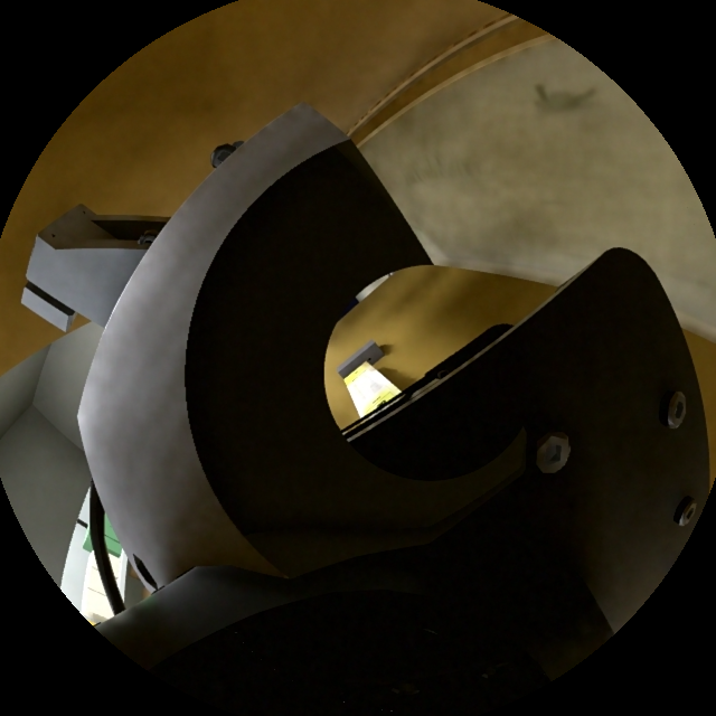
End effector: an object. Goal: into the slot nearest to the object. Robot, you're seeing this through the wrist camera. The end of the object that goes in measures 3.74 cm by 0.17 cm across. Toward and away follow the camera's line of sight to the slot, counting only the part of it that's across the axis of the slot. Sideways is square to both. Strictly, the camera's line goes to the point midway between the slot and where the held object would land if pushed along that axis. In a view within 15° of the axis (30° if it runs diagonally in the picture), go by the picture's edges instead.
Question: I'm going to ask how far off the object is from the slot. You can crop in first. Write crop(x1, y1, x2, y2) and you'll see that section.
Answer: crop(290, 310, 410, 430)
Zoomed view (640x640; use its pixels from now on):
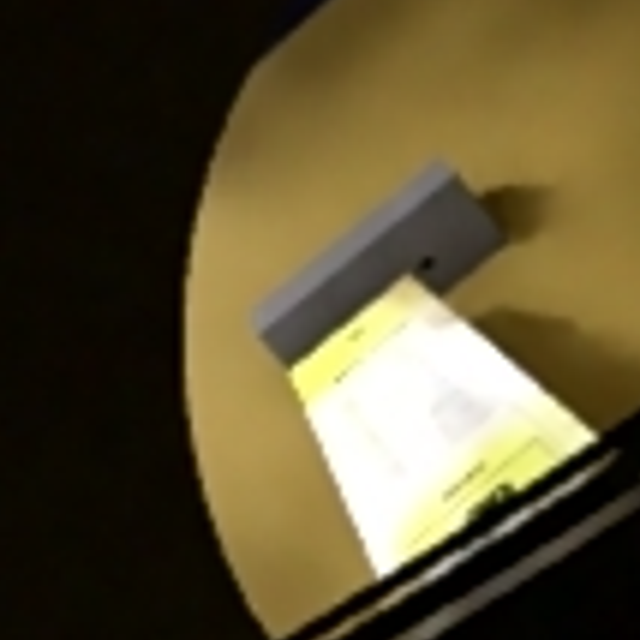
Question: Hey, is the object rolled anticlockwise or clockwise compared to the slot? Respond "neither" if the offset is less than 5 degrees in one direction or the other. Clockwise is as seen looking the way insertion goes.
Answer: neither
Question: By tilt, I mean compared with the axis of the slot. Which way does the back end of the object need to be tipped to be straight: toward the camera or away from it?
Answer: The back end needs to be tipped away from the camera.
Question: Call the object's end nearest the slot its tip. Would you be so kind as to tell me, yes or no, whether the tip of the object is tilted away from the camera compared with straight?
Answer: Yes
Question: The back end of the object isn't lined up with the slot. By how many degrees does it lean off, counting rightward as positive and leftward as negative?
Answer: +2.7°
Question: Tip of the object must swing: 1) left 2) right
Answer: 2
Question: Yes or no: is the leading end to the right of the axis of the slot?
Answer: no
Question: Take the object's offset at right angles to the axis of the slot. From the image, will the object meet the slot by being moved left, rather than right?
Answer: No
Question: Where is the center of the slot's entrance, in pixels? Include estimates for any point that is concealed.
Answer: [373, 307]
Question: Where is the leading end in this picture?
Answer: [350, 325]
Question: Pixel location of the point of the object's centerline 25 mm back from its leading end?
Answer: [365, 346]
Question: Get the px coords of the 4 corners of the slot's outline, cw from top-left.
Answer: [310, 351], [429, 255], [436, 263], [317, 359]
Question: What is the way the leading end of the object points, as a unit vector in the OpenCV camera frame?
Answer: [-0.14, -0.14, 0.98]
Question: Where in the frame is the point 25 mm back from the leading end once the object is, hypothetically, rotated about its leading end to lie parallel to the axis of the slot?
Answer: [364, 356]
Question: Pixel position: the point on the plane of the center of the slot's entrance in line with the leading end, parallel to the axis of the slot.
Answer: [344, 311]
